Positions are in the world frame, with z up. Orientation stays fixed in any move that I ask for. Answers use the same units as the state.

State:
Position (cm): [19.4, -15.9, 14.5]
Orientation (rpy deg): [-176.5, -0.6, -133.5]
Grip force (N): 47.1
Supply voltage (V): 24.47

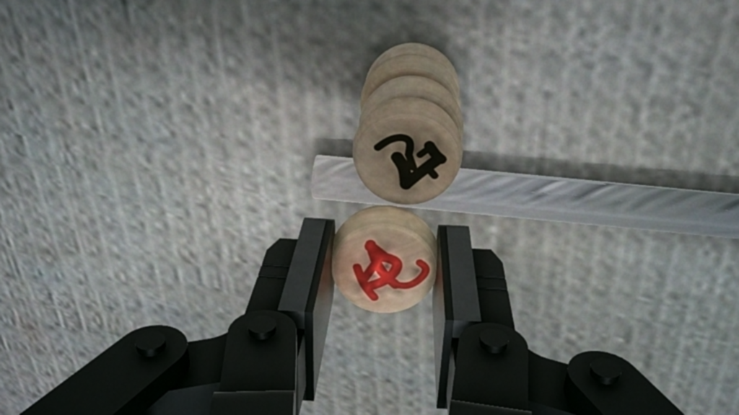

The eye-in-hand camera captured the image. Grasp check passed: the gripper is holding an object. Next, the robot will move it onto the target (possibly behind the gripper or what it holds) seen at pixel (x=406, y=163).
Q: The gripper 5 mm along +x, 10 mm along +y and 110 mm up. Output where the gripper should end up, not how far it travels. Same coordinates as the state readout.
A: [19.9, -14.9, 25.5]

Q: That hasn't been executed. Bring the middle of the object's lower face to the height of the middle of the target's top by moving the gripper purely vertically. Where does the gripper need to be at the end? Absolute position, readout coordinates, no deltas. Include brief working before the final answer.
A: Now at [19.4, -15.9, 14.5]
Move by [0.0, 0.0, -0.4]
x: 19.4 + 0.0 = 19.4
y: -15.9 + 0.0 = -15.9
z: 14.5 - 0.4 = 14.1
Answer: [19.4, -15.9, 14.1]
